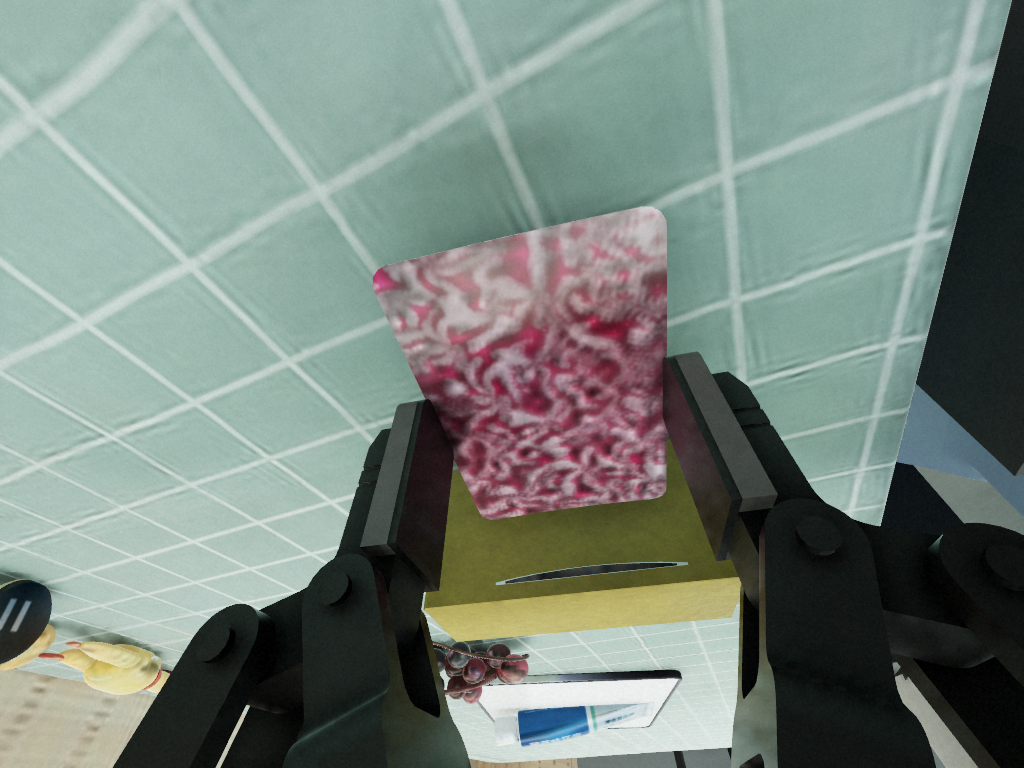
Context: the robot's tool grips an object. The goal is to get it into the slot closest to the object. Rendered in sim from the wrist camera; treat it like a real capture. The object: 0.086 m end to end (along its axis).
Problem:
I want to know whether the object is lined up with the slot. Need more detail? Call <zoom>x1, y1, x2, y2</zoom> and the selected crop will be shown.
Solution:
<zoom>400, 180, 910, 690</zoom>
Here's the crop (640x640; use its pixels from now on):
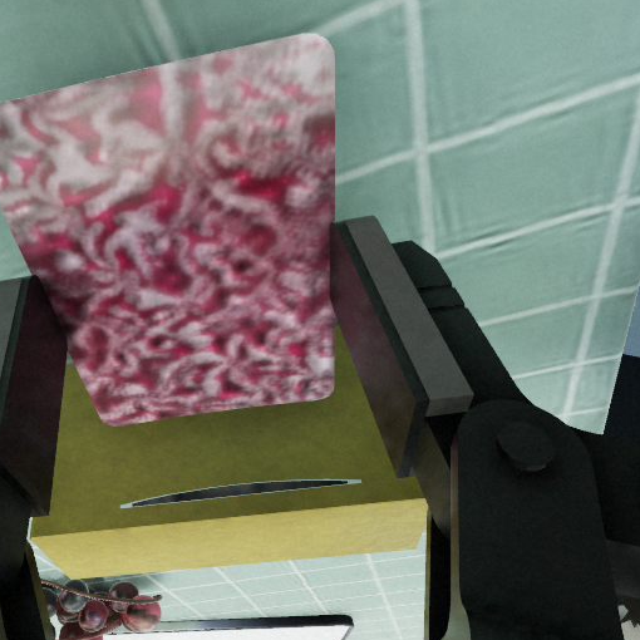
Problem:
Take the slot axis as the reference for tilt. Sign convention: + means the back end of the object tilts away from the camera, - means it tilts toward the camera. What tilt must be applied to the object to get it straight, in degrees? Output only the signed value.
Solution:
-4
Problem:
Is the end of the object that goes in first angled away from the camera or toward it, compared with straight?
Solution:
toward
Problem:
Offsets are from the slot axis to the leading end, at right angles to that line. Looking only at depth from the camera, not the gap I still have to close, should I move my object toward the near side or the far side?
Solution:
Toward the near side.
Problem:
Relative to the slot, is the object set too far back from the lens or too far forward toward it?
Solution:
Too far back from the lens, 7.6 mm.
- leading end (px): [215, 412]
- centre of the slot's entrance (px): [236, 490]
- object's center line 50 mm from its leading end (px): [179, 259]
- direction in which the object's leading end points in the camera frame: [0.22, 0.76, 0.61]
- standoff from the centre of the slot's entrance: 28.5 mm
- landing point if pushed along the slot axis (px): [228, 464]
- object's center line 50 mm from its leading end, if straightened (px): [182, 272]
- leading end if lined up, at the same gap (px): [224, 440]
